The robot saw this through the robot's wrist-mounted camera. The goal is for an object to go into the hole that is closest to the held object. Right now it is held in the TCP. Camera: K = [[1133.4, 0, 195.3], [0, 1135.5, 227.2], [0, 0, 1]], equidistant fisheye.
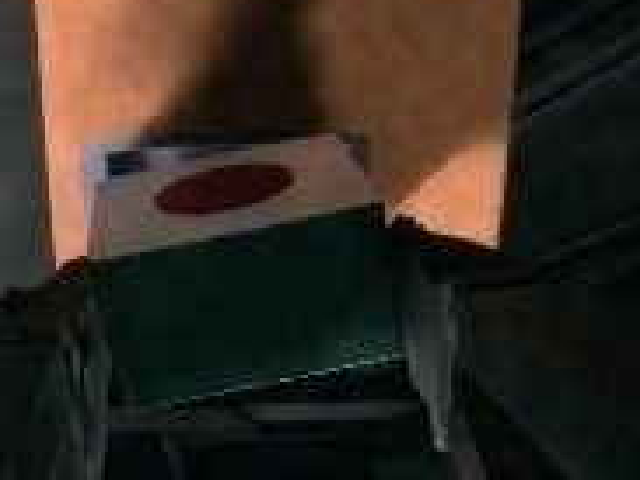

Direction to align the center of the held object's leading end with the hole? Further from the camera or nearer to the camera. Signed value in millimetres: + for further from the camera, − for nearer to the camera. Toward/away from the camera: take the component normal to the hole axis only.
0

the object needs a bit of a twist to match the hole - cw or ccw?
cw

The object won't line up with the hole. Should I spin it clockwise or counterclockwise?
Spin it 10.1° clockwise.

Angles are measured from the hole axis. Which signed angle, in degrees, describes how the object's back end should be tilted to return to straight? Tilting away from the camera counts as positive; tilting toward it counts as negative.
+9.1°

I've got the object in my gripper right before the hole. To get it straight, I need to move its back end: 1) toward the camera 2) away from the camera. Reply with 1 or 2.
2

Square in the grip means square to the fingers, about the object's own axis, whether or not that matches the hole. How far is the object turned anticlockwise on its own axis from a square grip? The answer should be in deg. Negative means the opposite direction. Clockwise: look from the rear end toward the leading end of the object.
7.1

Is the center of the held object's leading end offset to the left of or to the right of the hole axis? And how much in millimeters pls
0 mm

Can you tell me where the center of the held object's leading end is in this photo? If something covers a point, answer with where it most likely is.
(228, 219)

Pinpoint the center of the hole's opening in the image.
(226, 212)

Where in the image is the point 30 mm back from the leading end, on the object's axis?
(245, 293)

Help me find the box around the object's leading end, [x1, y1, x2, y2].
[96, 131, 355, 305]

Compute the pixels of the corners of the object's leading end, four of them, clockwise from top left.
(96, 180), (334, 131), (355, 257), (126, 305)

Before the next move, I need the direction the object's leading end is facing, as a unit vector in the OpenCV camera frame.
[-0.04, -0.31, 0.95]

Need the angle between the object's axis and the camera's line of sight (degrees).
18.1 deg

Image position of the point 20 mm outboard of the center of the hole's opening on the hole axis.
(236, 278)

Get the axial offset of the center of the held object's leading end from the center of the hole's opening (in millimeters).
3 mm

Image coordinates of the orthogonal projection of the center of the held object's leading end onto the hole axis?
(227, 220)

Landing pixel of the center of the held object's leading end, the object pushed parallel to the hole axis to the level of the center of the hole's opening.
(227, 212)
